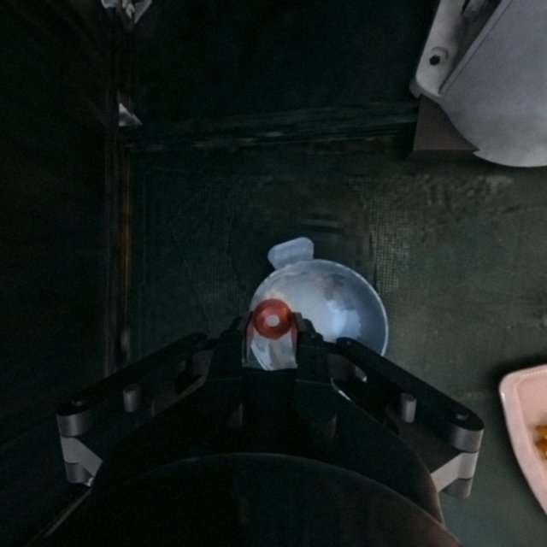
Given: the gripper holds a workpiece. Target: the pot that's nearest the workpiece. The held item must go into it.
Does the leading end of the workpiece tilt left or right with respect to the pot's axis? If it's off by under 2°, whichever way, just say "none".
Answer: left
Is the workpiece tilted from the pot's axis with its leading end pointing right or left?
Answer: left
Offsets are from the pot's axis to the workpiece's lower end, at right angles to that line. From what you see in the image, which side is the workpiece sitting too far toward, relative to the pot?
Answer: The left
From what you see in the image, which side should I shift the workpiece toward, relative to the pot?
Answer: The right
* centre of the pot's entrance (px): (312, 328)
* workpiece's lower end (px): (272, 318)
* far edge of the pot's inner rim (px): (293, 387)
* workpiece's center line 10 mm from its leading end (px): (272, 322)
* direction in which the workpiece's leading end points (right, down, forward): [0.01, -0.03, 1.00]
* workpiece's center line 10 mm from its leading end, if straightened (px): (270, 322)
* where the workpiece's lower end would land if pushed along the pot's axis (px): (274, 315)
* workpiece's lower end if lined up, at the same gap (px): (312, 331)
